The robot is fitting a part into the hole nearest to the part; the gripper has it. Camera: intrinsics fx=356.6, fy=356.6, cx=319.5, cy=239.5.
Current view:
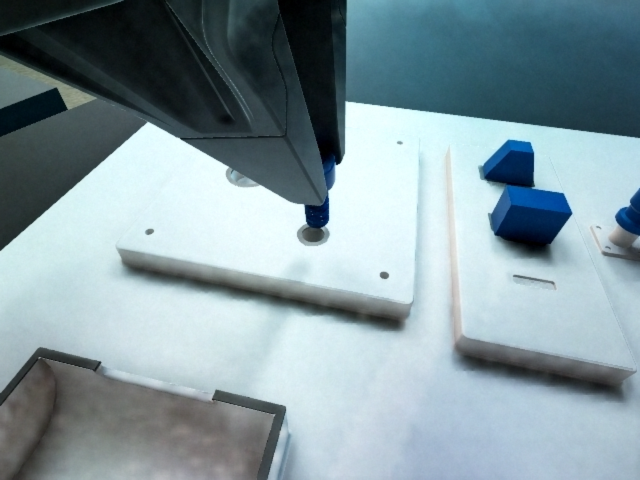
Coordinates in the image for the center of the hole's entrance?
(313, 234)
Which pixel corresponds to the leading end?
(317, 219)
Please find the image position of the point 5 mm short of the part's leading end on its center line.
(316, 210)
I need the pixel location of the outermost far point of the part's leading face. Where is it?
(317, 209)
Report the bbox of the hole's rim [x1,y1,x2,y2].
[301, 226, 324, 242]
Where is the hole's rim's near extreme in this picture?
(312, 242)
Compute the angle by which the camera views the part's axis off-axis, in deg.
35.2°
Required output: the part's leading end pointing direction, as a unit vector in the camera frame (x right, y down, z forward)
[0.04, 0.53, 0.85]
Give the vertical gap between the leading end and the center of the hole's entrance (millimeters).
13.7 mm
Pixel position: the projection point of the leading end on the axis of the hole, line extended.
(313, 207)
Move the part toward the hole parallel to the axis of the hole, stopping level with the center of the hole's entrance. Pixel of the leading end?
(316, 245)
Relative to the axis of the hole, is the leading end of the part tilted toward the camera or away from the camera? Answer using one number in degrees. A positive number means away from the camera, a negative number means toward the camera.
12.2
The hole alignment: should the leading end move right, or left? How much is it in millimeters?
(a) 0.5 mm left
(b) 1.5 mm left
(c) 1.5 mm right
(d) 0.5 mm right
b
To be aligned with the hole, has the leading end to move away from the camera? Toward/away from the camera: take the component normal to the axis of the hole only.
yes
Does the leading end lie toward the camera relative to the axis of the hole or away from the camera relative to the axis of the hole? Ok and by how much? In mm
toward, 6.2 mm
